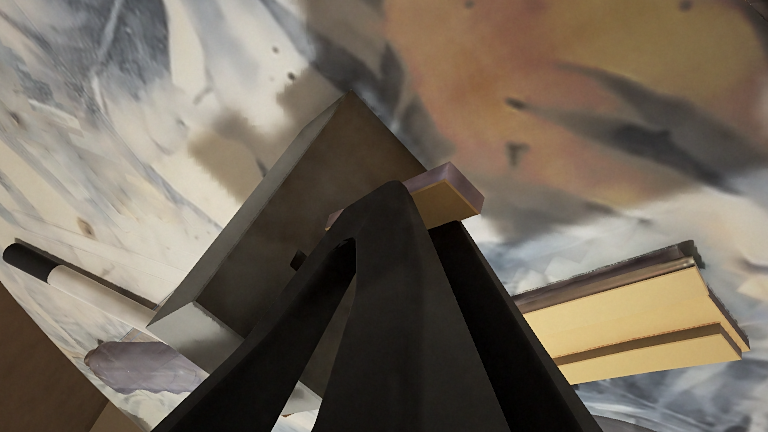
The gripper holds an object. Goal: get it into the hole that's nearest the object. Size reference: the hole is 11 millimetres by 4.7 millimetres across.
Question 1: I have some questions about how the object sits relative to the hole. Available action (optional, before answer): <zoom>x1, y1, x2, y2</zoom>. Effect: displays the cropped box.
<zoom>260, 70, 510, 320</zoom>
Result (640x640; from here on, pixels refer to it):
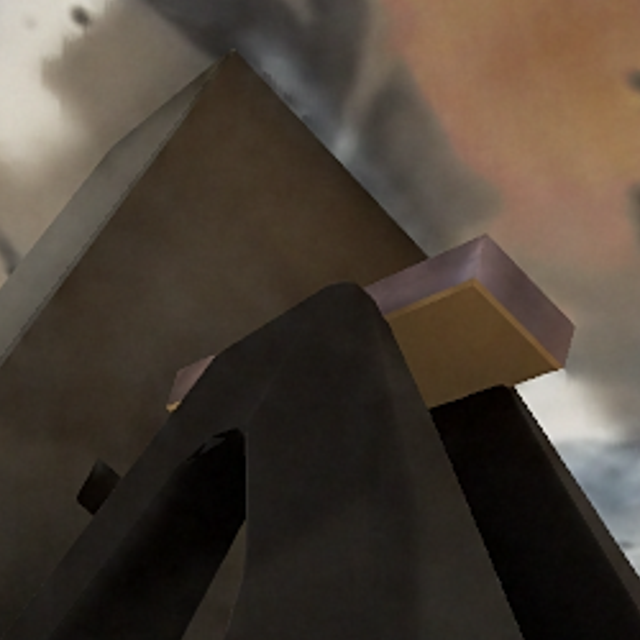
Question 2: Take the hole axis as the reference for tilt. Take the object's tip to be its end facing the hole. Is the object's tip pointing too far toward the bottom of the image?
No
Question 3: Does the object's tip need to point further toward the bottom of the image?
Yes
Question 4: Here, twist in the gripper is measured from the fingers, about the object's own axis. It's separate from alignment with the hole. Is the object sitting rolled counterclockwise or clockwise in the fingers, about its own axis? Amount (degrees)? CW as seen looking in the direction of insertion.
0 degrees
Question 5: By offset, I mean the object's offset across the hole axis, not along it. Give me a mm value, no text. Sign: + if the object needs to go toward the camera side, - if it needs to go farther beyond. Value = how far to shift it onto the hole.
8.1
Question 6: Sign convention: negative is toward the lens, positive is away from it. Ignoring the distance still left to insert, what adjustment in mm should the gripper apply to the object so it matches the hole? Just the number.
-8.1
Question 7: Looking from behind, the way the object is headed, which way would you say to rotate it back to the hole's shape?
Clockwise.
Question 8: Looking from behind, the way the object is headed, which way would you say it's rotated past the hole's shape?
Counterclockwise.
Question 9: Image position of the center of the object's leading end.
(205, 426)
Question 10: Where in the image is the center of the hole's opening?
(134, 519)
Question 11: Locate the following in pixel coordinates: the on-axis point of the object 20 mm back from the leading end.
(377, 364)
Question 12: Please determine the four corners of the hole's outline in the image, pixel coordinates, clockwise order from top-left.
(98, 456), (192, 540), (170, 582), (72, 498)
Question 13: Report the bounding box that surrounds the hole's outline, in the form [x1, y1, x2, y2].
[72, 456, 192, 582]
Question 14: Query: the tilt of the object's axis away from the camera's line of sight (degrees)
43
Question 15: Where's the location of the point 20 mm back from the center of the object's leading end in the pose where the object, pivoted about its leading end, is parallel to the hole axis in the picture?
(366, 342)
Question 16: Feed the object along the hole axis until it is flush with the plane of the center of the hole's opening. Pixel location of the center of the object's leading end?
(177, 441)
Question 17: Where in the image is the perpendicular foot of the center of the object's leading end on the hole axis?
(162, 506)
